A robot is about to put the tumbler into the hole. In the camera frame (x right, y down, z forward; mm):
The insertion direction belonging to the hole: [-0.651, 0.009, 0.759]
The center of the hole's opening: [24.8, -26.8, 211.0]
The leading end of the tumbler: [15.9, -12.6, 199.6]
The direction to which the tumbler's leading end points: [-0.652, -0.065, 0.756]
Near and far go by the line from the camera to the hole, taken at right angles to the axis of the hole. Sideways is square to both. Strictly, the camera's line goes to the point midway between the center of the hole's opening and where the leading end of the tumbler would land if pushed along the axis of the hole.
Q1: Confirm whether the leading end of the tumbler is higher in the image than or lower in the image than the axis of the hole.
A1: Lower
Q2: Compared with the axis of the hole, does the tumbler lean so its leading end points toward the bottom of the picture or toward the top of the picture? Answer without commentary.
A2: Up
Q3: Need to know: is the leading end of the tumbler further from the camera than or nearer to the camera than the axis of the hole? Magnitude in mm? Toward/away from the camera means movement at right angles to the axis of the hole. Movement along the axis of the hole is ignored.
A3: Nearer, 16.0 mm
